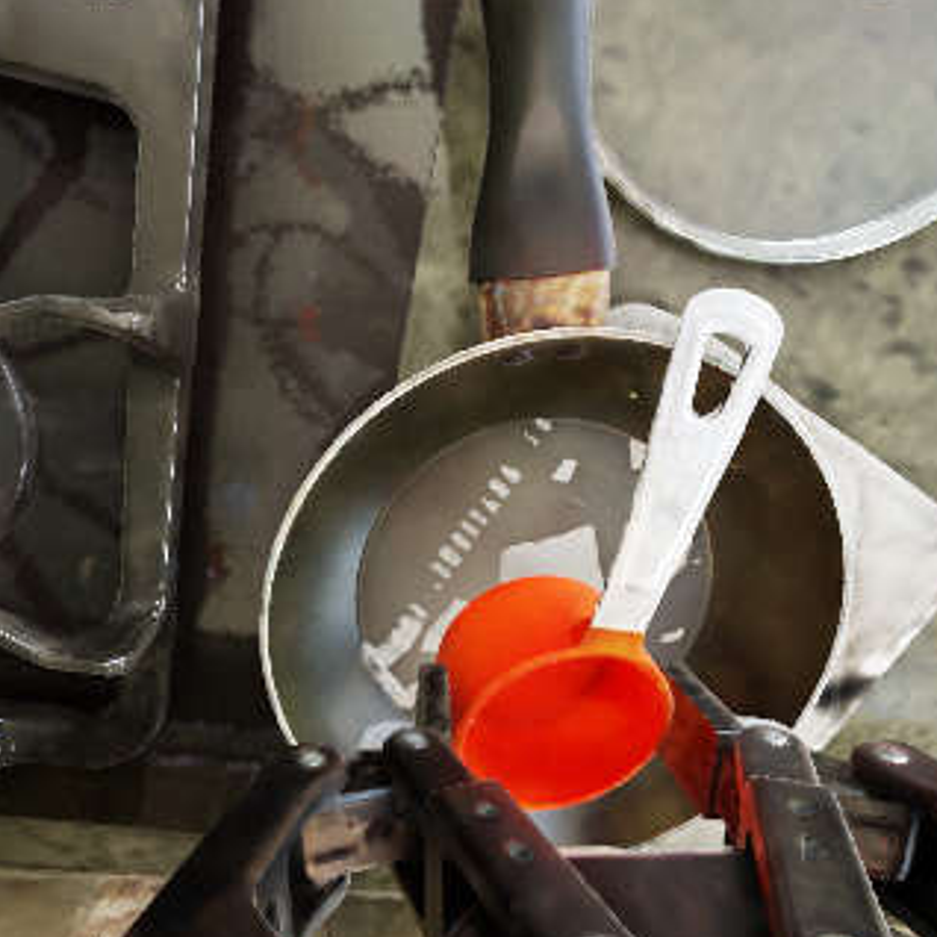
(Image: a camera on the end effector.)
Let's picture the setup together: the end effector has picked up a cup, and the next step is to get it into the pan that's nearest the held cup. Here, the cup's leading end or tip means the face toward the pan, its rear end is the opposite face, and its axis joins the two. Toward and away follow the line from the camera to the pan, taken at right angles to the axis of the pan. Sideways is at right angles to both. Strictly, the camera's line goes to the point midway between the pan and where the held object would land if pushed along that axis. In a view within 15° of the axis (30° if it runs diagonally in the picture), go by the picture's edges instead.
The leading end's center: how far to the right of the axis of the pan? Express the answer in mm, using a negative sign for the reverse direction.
-10.5

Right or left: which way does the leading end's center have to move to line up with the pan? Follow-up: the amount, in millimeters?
right, 10.5 mm

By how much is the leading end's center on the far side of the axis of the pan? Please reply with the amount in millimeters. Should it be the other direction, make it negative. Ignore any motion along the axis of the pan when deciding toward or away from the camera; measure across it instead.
-25.2

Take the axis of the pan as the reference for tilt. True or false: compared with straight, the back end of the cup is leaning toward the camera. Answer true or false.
false

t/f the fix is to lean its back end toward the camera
true

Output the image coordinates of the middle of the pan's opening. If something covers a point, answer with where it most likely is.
(562, 643)

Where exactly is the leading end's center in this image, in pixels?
(526, 650)

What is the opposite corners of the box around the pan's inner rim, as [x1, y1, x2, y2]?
[269, 335, 843, 863]

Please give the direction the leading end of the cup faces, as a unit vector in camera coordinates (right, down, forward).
[-0.17, -0.54, 0.82]

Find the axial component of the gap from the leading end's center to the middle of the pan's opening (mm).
35.9 mm

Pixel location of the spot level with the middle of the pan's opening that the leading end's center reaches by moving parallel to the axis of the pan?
(503, 598)
